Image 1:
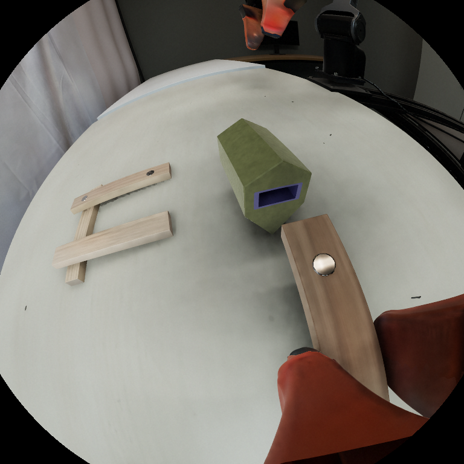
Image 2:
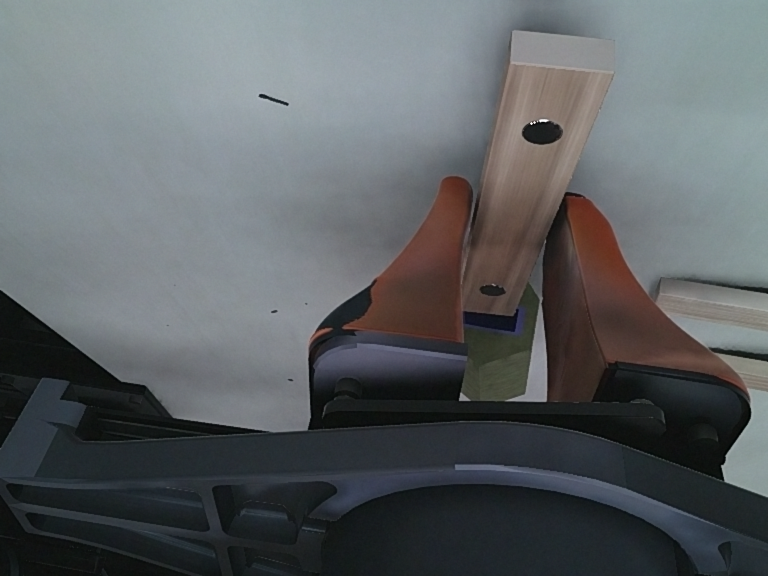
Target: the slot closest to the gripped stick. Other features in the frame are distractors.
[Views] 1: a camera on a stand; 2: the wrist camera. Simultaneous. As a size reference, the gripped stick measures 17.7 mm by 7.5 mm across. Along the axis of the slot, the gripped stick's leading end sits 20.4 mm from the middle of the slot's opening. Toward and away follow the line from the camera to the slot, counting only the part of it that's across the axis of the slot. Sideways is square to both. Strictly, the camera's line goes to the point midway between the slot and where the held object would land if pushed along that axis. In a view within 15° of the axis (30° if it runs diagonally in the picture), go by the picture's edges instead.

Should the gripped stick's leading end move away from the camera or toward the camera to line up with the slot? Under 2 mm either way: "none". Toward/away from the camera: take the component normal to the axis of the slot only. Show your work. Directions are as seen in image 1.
Image 1: leading end at (303, 224), slot at (278, 195)
Image 2: leading end at (485, 302), slot at (488, 316)
Let g be the gap along the axis, d the offset away from image 1's camera, and s the offset to the right in image 1
s ≈ 2.4 mm
In image 1 it looks 13.6 mm out along the axis: 0.78 g + 0.63 d - 0.01 s = 13.6
In image 2 it looks 4.0 mm out along the axis: 0.39 g + 0.87 d - 0.32 s = 4.0
Solving: g = 20.4 mm, d = -3.7 mm
So: Away
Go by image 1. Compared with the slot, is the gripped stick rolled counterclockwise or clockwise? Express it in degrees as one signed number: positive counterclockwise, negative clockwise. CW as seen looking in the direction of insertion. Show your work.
Across its leading end, its midline runs from (280, 230) to (325, 219)
Matched to the slot, that would run from (281, 228) to (324, 221)
So it's rolled about 6° counterclockwise
So: 6
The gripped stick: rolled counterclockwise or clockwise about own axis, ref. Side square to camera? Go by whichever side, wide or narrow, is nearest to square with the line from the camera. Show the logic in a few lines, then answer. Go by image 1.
Across its leading end, its midline runs from (280, 230) to (325, 219)
Square to the camera, that would run from (282, 234) to (325, 214)
So it's rolled about 21° clockwise
So: Clockwise
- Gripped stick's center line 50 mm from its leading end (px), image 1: (351, 367)
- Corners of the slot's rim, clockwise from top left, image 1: (259, 193), (298, 184), (295, 198), (258, 207)
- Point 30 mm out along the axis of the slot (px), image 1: (312, 252)
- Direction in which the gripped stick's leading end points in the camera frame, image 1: [-0.15, -0.80, 0.58]
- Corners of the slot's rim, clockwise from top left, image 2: (463, 300), (518, 309), (514, 332), (458, 323)
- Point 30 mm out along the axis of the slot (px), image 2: (488, 276)
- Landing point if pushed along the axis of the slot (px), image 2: (485, 327)
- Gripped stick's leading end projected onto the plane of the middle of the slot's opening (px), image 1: (280, 188)
